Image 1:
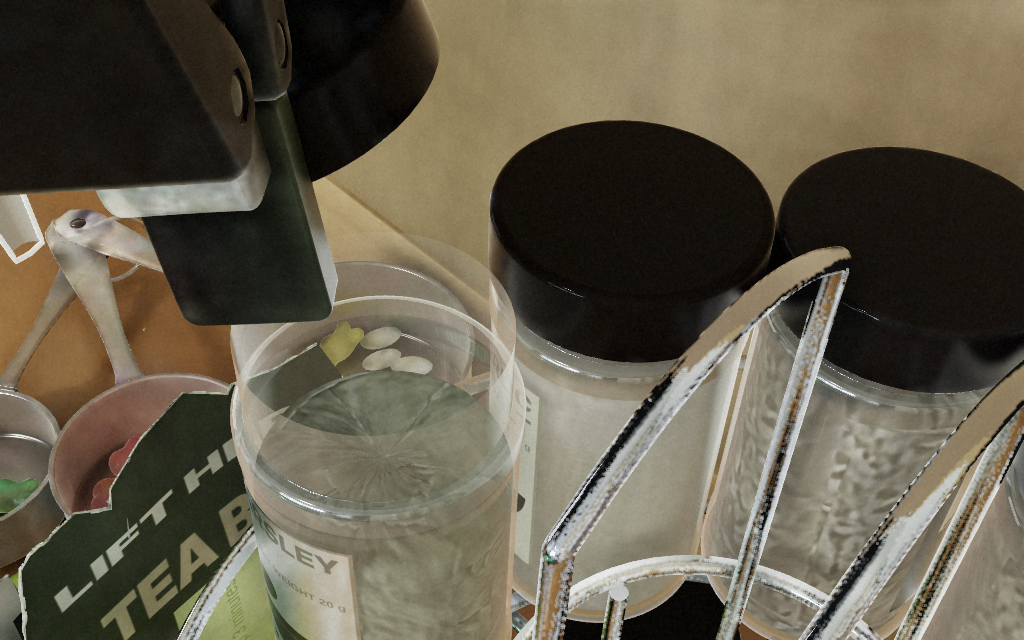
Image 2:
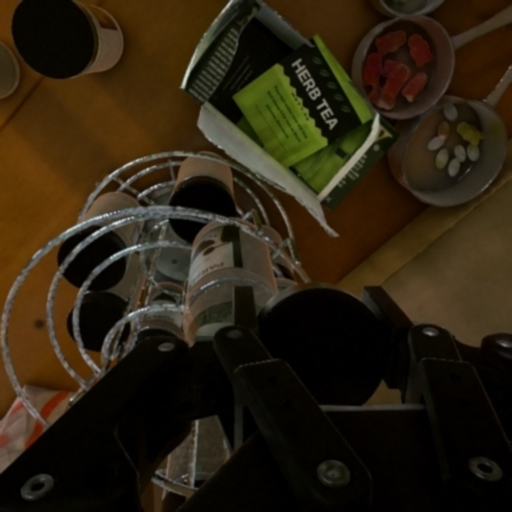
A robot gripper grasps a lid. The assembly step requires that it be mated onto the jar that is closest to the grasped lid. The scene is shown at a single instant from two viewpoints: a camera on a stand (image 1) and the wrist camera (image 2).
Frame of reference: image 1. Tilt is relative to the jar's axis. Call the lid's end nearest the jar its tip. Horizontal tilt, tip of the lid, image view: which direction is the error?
Right
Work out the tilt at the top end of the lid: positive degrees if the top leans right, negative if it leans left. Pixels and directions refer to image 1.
-19°
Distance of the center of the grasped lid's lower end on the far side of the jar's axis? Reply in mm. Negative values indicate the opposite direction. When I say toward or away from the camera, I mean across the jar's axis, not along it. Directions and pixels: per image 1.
29
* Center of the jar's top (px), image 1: x=379, y=393
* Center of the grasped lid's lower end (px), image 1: x=294, y=93
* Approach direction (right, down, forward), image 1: [-0.03, 0.70, 0.71]
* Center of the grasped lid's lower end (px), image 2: x=313, y=345
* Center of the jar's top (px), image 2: x=234, y=323
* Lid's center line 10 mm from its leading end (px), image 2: x=318, y=354
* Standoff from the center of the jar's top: 34 mm
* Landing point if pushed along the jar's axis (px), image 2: x=297, y=295
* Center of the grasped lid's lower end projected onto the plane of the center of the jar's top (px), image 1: x=314, y=267
